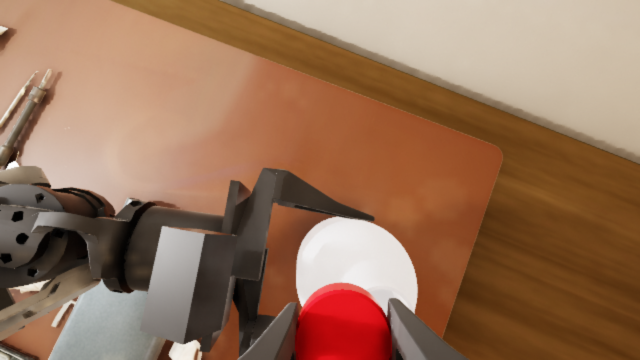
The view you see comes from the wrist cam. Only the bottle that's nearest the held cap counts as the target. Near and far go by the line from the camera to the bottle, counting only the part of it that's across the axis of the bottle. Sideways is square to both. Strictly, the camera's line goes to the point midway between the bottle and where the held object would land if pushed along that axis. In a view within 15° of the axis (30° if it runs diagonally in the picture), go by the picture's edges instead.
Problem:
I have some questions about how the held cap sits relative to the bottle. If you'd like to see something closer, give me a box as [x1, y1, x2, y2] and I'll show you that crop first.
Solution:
[230, 70, 520, 360]
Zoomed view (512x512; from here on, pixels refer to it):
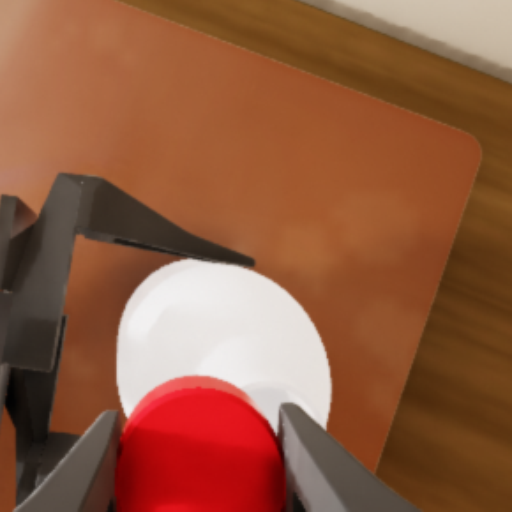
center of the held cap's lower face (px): (197, 456)
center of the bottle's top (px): (269, 441)
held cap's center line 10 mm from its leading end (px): (199, 471)
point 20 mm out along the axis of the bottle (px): (291, 474)
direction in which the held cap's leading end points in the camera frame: [0.03, 0.17, 0.98]
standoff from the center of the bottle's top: 0.6 cm
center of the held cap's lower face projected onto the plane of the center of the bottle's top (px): (195, 447)
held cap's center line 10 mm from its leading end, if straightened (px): (201, 473)
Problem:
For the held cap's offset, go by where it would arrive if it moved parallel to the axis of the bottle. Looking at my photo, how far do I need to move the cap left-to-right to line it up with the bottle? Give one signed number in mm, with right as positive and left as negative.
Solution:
+14 mm
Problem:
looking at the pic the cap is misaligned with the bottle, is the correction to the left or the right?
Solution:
to the right
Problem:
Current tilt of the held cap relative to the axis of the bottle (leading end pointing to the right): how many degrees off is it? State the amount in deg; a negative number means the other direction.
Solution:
2
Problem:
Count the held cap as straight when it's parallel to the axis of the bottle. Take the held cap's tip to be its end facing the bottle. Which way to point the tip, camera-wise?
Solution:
Toward the camera.
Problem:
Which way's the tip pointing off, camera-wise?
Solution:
Away from the camera.
